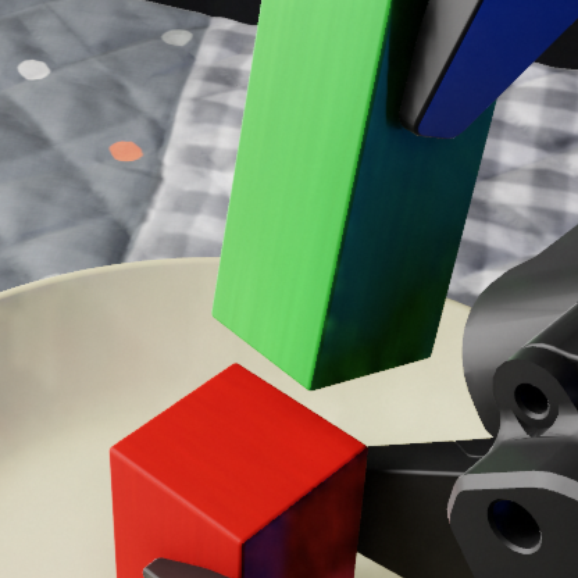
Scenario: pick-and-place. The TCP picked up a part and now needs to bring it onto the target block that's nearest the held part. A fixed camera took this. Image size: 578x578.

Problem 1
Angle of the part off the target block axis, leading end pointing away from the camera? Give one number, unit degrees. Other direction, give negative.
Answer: -11.8
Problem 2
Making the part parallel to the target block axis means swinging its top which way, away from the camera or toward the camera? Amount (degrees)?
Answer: toward, 11.8 degrees
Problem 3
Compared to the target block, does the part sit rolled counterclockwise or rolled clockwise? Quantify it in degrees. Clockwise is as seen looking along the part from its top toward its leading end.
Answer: clockwise, 10.1 degrees
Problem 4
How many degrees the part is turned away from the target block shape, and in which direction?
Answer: 10.1° clockwise
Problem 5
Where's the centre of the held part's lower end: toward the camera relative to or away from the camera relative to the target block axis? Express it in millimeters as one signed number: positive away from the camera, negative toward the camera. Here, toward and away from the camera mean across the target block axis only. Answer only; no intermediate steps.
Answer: +17
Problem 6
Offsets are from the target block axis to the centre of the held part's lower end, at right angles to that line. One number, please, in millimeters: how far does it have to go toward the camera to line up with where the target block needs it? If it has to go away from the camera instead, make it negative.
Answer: +17 mm
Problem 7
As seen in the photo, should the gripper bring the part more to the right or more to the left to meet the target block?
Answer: It should bring it more to the left.
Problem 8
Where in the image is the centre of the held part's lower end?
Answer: [320, 337]
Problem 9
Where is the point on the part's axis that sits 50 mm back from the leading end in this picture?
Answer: [378, 59]
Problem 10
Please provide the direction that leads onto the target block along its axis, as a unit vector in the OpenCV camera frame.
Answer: [-0.01, 0.71, 0.70]
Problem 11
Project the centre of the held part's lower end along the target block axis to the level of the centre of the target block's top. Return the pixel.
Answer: [316, 383]
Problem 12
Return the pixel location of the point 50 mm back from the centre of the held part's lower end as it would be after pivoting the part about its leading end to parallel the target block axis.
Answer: [342, 84]
